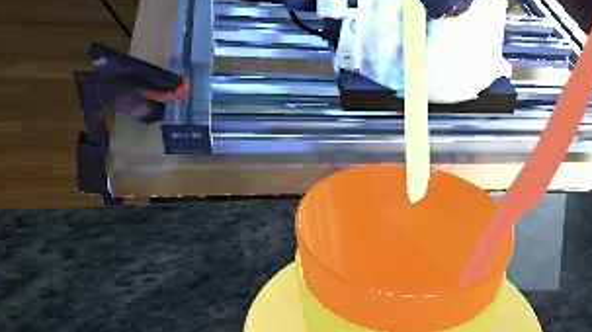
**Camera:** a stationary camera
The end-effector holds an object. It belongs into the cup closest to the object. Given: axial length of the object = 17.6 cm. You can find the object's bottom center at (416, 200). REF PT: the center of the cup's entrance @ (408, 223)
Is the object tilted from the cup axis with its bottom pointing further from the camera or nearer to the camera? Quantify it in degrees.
11 deg nearer

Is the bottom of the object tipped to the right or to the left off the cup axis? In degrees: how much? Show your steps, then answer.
Bottom at (416, 200)
50 mm back along its center line: (411, 53)
If it were straight, that would be at (431, 65)
The difference has a component of 21.5 px to the left
At about 3.26 px/mm, that's 21.5 / 3.26 = 6.6 mm
Its rear end leans asin(6.6 / 50) = 8° that way, so its bottom points to the right
Answer: 8 deg right

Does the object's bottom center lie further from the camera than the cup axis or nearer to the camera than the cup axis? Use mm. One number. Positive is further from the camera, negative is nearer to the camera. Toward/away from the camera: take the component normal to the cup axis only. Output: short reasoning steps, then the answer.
Bottom at (416, 200), cup at (408, 223)
Gap along the axis ≈ 6.9 mm
Pushed straight in, it lands at (414, 216)
Its miss has a component of 7.2 px further from the camera
Scale that way ≈ 1.67 px/mm
Offset = 7.2 / 1.67 = 4.3 mm
Answer: 4.3
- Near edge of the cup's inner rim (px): (400, 292)
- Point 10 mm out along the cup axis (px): (410, 199)
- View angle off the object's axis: 67 deg
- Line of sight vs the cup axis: 54 deg
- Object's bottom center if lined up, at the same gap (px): (409, 206)
